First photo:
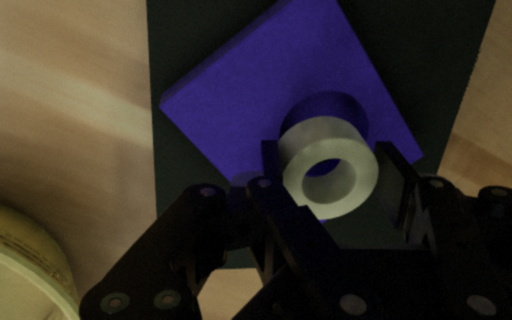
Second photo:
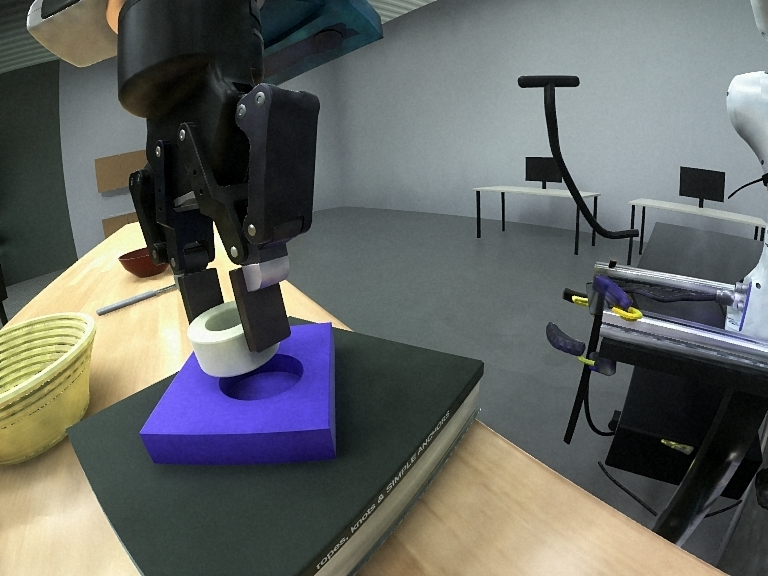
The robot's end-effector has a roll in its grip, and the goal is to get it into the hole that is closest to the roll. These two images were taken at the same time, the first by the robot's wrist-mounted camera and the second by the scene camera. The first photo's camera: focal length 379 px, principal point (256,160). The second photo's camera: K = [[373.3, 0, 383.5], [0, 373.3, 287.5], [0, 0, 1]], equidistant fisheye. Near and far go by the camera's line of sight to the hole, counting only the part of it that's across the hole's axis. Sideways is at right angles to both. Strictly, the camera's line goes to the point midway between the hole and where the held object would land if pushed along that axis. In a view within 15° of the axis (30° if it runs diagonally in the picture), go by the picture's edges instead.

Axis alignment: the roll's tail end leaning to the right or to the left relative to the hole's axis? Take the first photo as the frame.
left

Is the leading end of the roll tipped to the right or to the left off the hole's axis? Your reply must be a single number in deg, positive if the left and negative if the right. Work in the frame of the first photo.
-4

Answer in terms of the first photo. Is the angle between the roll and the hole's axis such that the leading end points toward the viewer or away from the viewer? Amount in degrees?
5 degrees toward

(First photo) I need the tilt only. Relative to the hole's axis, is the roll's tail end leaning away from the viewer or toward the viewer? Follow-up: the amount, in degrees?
5 degrees away

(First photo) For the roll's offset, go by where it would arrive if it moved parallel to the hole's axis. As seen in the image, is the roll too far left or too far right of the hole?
Too far left

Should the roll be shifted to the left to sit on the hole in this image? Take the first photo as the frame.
No

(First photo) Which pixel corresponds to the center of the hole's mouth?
(324,135)

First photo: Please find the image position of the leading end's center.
(317,156)

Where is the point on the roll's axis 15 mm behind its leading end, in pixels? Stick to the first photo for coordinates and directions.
(326,175)

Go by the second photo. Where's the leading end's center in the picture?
(239,352)

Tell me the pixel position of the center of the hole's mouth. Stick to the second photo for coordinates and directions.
(260,374)

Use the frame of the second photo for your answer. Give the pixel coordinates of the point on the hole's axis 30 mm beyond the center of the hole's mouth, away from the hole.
(248,322)

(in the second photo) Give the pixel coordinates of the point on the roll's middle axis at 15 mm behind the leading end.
(230,326)

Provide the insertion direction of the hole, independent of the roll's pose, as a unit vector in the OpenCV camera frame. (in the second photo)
[0.07, 0.94, 0.32]

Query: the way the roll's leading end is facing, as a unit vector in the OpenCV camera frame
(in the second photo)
[0.13, 0.91, 0.40]

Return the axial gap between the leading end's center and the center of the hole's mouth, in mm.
13.8

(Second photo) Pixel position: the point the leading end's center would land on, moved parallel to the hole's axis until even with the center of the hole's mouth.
(245,375)

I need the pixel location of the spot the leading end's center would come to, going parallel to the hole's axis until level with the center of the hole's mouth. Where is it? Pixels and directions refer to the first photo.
(309,144)

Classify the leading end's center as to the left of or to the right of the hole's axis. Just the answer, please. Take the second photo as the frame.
left

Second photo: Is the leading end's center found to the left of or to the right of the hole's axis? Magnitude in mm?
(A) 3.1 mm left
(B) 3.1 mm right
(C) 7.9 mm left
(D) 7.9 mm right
C
